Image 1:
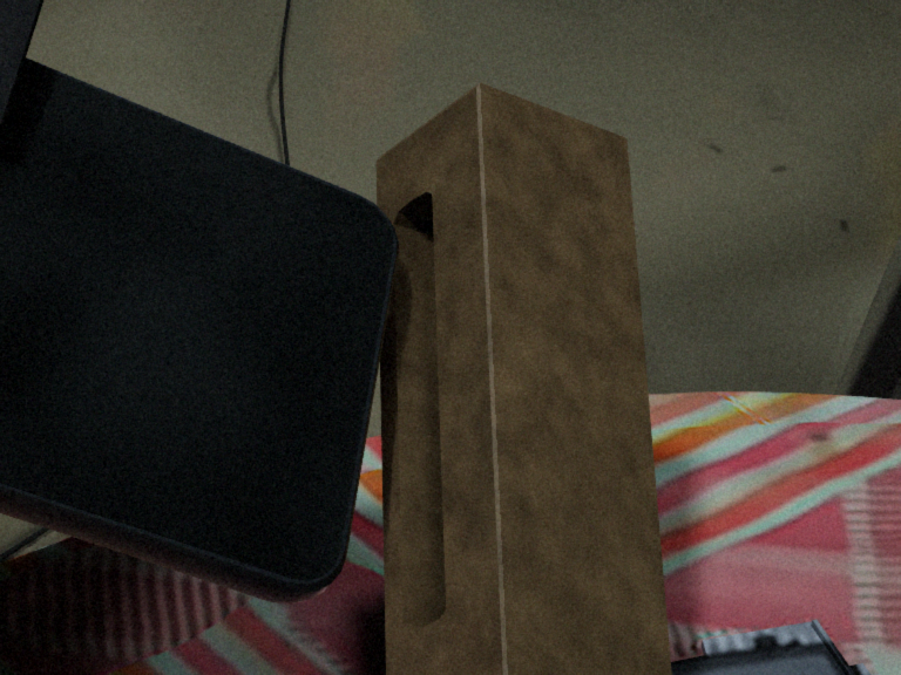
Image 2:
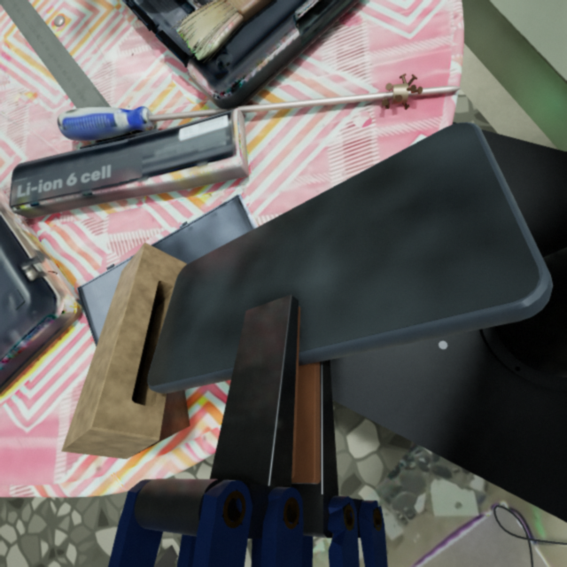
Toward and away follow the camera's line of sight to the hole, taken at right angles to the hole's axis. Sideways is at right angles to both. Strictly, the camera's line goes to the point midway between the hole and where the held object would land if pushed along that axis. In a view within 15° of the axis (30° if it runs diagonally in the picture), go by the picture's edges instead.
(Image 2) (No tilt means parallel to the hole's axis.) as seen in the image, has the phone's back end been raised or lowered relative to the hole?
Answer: it's been lowered.

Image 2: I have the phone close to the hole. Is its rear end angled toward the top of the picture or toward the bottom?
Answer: Bottom

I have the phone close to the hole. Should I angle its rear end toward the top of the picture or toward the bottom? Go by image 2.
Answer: Top

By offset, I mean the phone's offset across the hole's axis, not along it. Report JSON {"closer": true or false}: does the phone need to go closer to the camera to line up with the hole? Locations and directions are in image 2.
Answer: {"closer": true}
